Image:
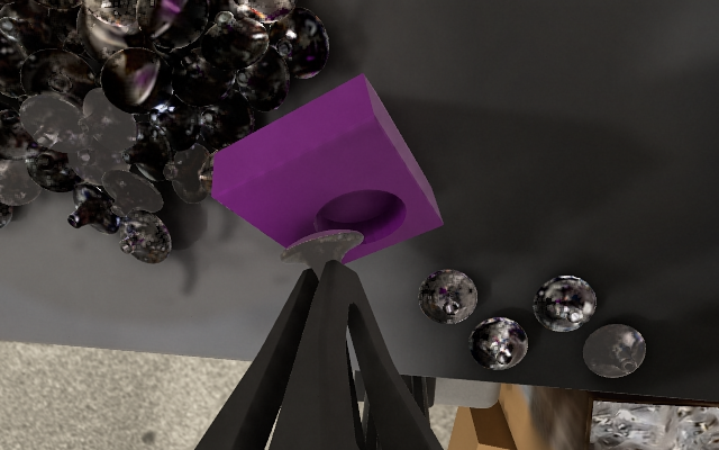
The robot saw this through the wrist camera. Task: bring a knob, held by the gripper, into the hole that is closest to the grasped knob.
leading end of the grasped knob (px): (318, 234)
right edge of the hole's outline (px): (406, 212)
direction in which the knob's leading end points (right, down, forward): [-0.27, -0.94, 0.22]
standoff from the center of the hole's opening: 4.4 mm
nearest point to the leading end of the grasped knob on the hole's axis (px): (362, 230)
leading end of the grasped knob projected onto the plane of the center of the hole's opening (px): (317, 224)
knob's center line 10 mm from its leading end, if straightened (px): (321, 258)
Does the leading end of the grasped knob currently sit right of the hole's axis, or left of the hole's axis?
left
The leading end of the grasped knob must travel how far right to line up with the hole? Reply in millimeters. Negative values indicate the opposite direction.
15.6
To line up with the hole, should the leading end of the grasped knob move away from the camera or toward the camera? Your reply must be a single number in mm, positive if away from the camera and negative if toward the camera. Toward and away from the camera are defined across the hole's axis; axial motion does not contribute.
1.5
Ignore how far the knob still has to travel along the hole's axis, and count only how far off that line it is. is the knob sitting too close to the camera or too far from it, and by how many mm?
too close to the camera, 1.5 mm
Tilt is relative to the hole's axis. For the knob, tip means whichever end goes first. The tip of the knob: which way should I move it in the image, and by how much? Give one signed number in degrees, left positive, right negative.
-6°
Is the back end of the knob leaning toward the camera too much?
No
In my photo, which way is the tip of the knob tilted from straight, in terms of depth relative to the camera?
Toward the camera
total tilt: 22°
